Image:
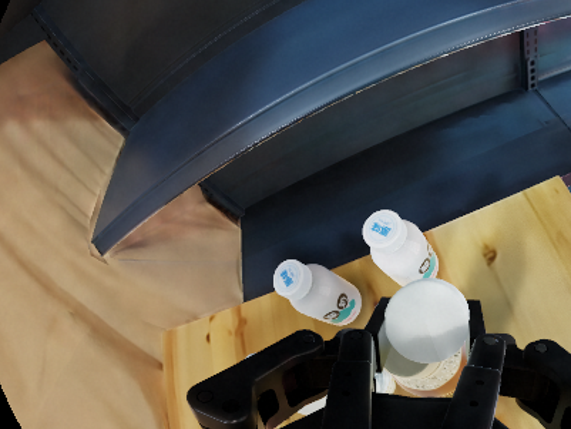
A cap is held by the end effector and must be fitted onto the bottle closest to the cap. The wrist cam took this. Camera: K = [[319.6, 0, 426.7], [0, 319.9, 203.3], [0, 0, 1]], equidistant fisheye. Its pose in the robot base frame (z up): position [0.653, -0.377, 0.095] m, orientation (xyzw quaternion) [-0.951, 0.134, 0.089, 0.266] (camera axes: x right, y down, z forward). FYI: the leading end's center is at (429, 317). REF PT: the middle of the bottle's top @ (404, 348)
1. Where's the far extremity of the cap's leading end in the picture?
(391, 304)
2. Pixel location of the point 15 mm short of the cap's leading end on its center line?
(426, 323)
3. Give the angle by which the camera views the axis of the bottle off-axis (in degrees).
18.1°
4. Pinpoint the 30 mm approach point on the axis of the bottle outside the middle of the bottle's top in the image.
(383, 343)
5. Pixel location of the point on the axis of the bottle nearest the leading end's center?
(398, 346)
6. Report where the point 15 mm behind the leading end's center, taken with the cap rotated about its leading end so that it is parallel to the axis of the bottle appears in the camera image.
(421, 311)
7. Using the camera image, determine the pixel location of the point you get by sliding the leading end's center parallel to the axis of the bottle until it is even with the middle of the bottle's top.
(434, 320)
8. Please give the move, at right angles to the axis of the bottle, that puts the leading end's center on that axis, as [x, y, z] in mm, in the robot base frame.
[-18.3, -10.9, 0.0]
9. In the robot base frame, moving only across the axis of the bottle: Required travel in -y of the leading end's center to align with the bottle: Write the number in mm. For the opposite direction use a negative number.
+11
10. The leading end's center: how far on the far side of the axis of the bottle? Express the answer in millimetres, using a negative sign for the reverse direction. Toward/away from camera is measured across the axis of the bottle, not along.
-9
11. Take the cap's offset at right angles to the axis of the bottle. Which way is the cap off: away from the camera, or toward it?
toward
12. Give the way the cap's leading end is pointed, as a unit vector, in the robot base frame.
[-0.04, 0.36, -0.93]
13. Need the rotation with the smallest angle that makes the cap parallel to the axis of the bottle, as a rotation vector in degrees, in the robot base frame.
[-21, -3, 0]
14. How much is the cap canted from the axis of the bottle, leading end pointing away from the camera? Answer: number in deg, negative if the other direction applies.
+14.6
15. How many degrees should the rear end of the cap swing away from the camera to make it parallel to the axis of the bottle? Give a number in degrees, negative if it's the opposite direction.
+14.6
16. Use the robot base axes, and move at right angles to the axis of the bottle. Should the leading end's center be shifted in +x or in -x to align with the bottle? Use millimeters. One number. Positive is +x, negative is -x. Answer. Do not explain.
-18
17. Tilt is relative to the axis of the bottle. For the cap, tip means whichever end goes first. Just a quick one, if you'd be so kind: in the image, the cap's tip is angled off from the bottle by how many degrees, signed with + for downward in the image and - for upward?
-15.5°
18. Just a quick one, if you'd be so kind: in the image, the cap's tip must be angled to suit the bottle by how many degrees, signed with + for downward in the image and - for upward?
+15.5°
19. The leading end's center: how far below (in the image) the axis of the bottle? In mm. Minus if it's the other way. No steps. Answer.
-19
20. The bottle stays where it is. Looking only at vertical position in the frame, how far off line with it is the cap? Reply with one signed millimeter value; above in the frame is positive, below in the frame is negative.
+19 mm
